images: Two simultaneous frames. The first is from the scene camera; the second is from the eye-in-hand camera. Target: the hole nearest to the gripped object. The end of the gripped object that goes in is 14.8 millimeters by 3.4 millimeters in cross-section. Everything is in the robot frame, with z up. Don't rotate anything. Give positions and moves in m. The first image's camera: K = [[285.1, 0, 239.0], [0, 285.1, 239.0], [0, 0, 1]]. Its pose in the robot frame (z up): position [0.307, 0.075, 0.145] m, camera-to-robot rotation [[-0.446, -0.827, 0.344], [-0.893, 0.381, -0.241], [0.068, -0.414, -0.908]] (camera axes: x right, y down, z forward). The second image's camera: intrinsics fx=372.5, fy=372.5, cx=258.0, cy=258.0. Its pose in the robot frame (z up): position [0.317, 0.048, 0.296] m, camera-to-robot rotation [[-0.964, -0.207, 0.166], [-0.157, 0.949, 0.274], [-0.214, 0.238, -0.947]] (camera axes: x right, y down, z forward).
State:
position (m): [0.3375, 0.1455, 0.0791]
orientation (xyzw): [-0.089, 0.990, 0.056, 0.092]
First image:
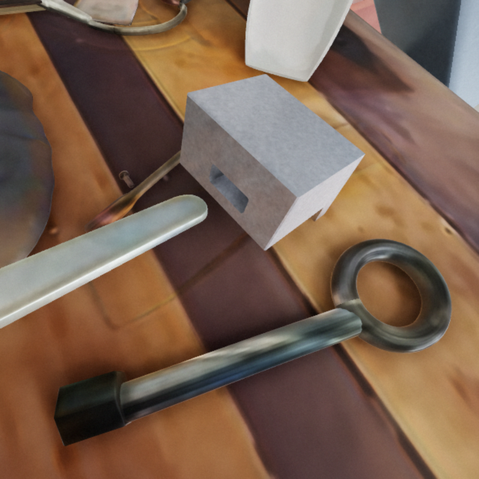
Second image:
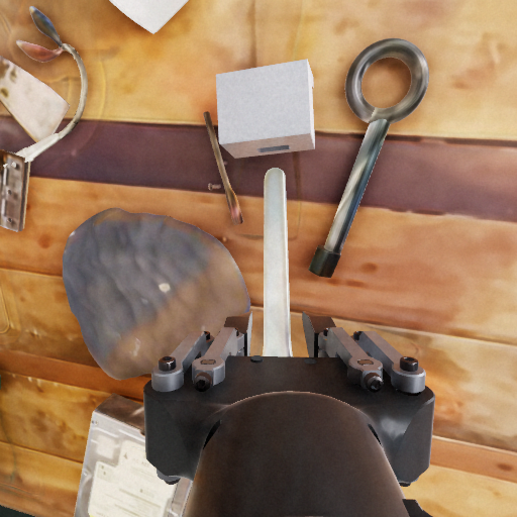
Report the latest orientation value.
[-0.089, 0.990, 0.056, 0.092]
